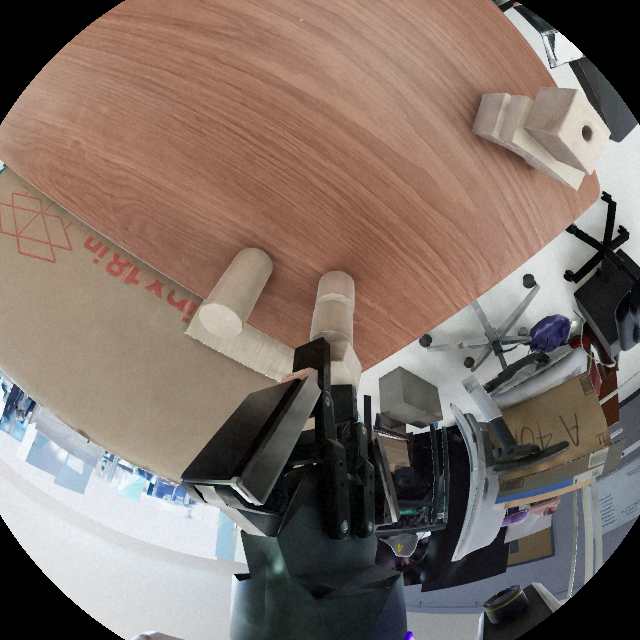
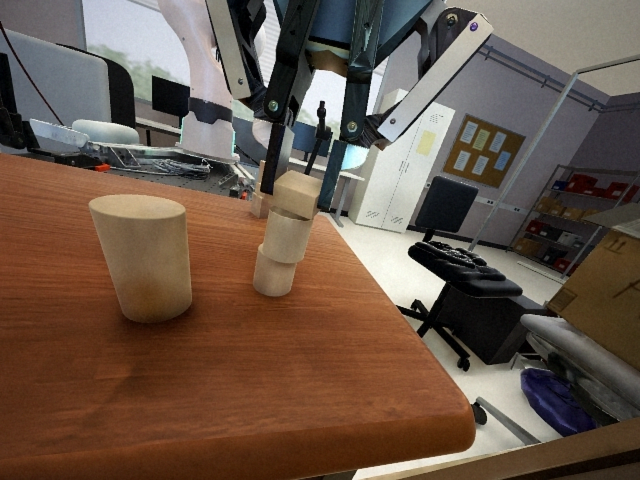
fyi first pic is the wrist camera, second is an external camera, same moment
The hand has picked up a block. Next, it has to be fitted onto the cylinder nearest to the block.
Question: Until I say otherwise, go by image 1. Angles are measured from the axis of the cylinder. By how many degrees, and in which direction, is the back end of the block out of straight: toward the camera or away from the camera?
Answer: 7°, away from the camera

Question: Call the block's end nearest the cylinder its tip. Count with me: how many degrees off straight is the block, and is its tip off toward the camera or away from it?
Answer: 7 degrees, toward the camera.

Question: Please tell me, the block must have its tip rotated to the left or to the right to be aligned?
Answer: To the left.

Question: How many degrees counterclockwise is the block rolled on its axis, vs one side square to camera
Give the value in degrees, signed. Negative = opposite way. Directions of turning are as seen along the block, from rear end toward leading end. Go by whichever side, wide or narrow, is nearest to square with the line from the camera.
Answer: 29

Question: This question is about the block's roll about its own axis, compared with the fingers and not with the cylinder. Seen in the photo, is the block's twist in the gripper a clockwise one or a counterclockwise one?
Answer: It's a clockwise twist.

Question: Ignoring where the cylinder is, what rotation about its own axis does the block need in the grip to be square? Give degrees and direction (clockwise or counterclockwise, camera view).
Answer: 10° counterclockwise

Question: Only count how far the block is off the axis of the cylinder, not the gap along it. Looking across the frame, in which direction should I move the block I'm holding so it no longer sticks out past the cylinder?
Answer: To the left.
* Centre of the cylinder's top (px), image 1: (330, 346)
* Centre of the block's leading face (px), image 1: (335, 354)
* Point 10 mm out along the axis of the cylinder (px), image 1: (329, 358)
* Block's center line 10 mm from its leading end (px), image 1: (331, 367)
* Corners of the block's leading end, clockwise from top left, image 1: (306, 340), (349, 340), (362, 367), (323, 366)
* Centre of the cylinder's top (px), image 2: (292, 212)
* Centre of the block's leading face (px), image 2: (298, 203)
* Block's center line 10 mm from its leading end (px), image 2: (301, 188)
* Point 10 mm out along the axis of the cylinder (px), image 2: (295, 197)
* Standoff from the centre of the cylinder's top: 6.2 mm
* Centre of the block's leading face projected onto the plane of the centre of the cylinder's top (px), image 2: (296, 212)
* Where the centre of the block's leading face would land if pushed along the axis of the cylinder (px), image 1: (335, 347)
